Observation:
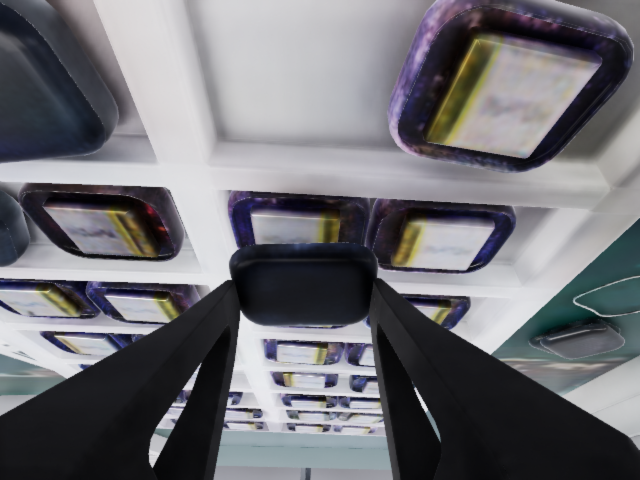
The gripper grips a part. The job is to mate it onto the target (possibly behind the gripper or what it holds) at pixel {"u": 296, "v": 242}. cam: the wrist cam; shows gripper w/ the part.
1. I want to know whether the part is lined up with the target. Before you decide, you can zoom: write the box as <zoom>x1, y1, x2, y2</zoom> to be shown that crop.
<zoom>160, 160, 390, 390</zoom>
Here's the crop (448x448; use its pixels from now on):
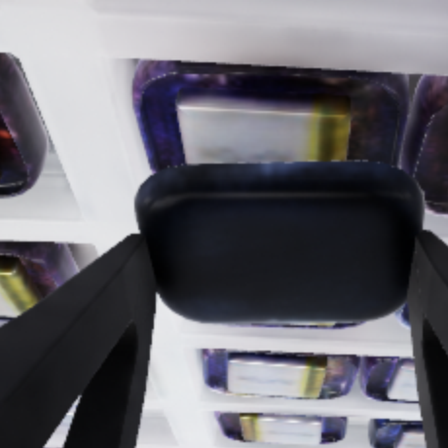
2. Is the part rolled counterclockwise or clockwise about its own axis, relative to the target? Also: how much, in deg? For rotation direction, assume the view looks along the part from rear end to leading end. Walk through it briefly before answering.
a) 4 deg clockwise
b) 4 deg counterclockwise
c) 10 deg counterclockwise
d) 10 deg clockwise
Across its leading end, its midline runs from (145, 248) to (420, 243)
Matched to the target, that would run from (144, 243) to (420, 249)
So it's rolled about 4° counterclockwise
Answer: b
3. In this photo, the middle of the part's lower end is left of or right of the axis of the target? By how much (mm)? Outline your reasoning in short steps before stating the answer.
Leading end at (282, 246), target at (264, 160)
Gap along the axis ≈ 15.7 mm
Pushed straight on, it lands at (287, 171)
Its miss has a component of 23.1 px right
Scale that way ≈ 5.57 px/mm
Offset = 23.1 / 5.57 = 4.1 mm
Answer: 4.1 mm right
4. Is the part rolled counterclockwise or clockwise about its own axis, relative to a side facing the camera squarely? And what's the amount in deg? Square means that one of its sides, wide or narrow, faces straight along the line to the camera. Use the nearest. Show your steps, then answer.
Across its leading end, its midline runs from (145, 248) to (420, 243)
Square to the camera, that would run from (143, 241) to (419, 251)
So it's rolled about 5° counterclockwise
Answer: 5 deg counterclockwise
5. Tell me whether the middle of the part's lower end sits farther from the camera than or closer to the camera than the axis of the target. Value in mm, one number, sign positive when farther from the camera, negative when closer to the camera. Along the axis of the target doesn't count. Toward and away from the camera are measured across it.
2.9
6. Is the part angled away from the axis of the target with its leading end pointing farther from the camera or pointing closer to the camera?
Farther
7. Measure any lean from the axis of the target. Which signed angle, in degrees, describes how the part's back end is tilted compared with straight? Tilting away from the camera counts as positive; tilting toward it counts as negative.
-11°
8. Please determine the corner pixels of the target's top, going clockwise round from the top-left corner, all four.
(173, 106), (352, 114), (342, 205), (190, 199)
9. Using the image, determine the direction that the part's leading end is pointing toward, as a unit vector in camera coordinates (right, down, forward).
[0.00, -0.66, 0.75]
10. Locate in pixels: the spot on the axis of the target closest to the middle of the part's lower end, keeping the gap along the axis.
(258, 235)
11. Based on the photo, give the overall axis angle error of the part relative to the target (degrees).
11
